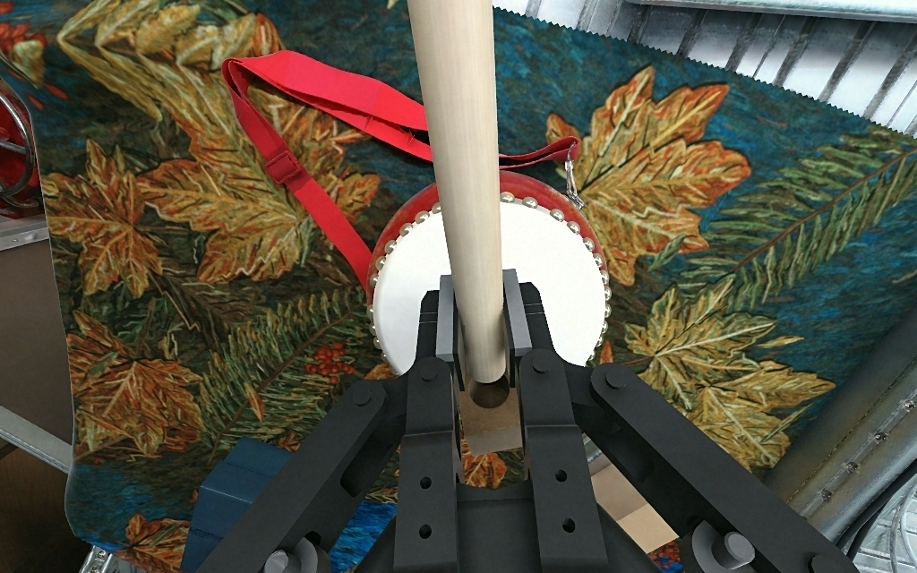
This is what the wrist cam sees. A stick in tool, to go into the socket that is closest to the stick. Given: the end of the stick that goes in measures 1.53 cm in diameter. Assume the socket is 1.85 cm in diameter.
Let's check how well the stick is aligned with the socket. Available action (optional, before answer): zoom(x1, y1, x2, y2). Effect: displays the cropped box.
zoom(380, 270, 580, 470)
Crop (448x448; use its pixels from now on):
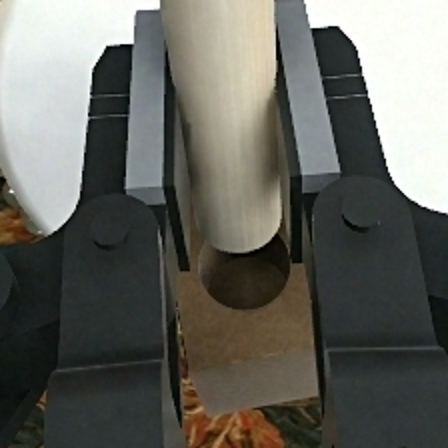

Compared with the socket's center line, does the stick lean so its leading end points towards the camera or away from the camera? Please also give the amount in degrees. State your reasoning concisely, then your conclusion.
If it were straight, the stick would be seen about 22° from end-on
It's seen about 37° from end-on
Its tail end leans 37 - 22 = 15° away from the camera, so its leading end points towards the camera
=> towards, 15°

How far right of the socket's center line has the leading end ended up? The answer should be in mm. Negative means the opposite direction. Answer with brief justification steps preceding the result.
Leading end at (238, 220), socket at (243, 263)
Gap along the axis ≈ 24.6 mm
Pushed straight in, it lands at (245, 267)
Its miss has a component of 0.9 px right
Scale that way ≈ 4.98 px/mm
Offset = 0.9 / 4.98 = 0.2 mm
=> 0.2

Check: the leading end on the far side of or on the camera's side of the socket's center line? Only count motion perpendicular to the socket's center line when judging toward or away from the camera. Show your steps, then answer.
Leading end at (238, 220), socket at (243, 263)
Gap along the axis ≈ 24.6 mm
Pushed straight in, it lands at (245, 267)
Its miss has a component of 4.1 px towards the camera
Scale that way ≈ 4.9 px/mm
Offset = 4.1 / 4.9 = 0.8 mm
=> camera's side
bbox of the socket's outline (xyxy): [198, 219, 290, 310]
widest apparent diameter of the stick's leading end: 85 px
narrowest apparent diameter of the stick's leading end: 70 px
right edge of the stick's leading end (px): (280, 215)
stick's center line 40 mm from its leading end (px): (222, 52)
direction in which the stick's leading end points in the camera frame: [0.11, 0.75, 0.65]
